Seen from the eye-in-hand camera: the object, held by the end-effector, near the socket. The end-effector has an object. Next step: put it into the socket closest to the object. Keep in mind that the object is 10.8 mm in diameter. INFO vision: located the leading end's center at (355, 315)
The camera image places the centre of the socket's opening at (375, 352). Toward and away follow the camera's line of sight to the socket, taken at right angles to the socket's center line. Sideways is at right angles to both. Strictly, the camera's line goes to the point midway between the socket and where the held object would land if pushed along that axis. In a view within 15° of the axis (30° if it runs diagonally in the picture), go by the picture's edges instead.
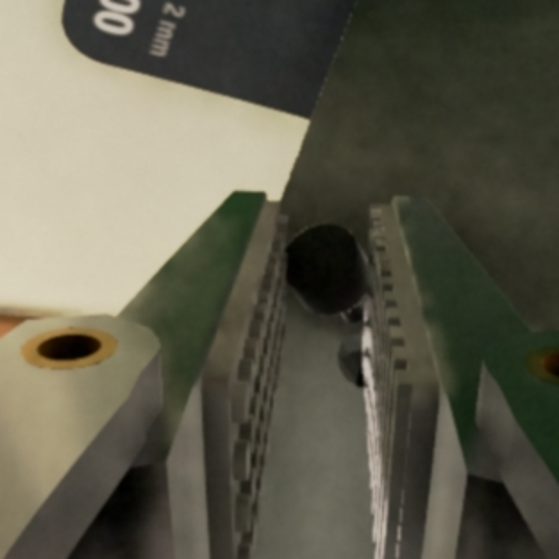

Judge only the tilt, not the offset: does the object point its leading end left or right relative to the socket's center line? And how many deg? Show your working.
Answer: Leading end at (355, 315)
10 mm back along its center line: (332, 279)
If it were straight, that would be at (334, 279)
The difference has a component of 1.0 px left
At about 7.28 px/mm, that's 1.0 / 7.28 = 0.1 mm
Its tail end leans asin(0.1 / 10) = 1° that way, so its leading end points right
Final answer: right, 1°

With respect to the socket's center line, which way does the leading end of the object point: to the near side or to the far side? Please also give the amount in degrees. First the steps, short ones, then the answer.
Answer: Leading end at (355, 315)
10 mm back along its center line: (332, 279)
If it were straight, that would be at (334, 279)
The difference has a component of 1.1 px to the far side
At about 5.76 px/mm, that's 1.1 / 5.76 = 0.2 mm
Its tail end leans asin(0.2 / 10) = 1° that way, so its leading end points to the near side
Final answer: near side, 1°

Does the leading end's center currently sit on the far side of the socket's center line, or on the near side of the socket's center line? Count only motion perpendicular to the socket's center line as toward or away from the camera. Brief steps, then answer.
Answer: Leading end at (355, 315), socket at (375, 352)
Gap along the axis ≈ 4.1 mm
Pushed straight in, it lands at (363, 328)
Its miss has a component of 27.1 px to the far side
Scale that way ≈ 5.61 px/mm
Offset = 27.1 / 5.61 = 4.8 mm
Final answer: far side

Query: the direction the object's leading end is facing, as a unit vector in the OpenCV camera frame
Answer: [0.32, 0.54, 0.78]

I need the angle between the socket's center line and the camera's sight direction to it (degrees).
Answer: 32°
